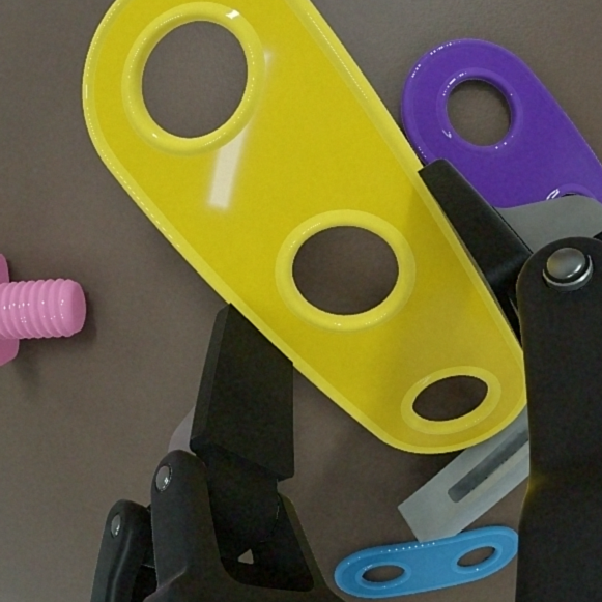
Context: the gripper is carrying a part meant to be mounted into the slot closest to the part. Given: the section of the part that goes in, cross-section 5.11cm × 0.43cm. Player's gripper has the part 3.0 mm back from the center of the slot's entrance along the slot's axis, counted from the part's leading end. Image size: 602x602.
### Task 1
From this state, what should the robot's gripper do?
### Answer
Tilt the part's rear end 16 degrees down in the image and 8 degrees closer to the camera, pivoting on its leading end. Turn it 16 degrees counterclockwise, as seen from its rear end. Move the part 2 mm down in the image and 9 mm closer to the camera. Then push it straight in.
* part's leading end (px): (482, 437)
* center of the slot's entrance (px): (505, 450)
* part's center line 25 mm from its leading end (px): (452, 402)
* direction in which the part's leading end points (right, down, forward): [0.52, 0.68, 0.51]
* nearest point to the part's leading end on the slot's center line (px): (502, 449)
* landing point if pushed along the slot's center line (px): (485, 438)
